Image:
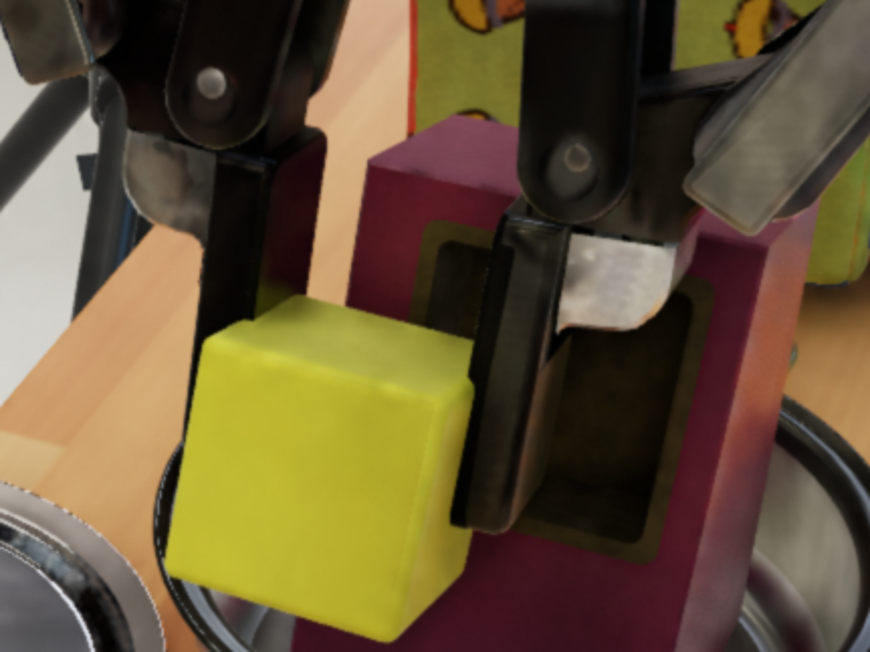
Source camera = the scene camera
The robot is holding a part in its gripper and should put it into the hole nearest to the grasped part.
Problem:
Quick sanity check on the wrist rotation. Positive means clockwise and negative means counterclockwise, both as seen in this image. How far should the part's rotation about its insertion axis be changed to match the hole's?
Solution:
-2°
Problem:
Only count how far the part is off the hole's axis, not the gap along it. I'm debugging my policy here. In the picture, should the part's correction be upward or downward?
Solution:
Upward
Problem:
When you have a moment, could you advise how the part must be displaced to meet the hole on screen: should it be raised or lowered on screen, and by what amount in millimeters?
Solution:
Raised, 4.9 mm
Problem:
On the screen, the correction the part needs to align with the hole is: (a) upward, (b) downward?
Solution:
(a) upward
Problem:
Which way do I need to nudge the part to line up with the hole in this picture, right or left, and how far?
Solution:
Right, 17.7 mm
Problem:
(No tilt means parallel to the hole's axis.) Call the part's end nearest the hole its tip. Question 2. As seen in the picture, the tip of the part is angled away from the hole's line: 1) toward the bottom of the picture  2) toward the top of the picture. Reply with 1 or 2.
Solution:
1
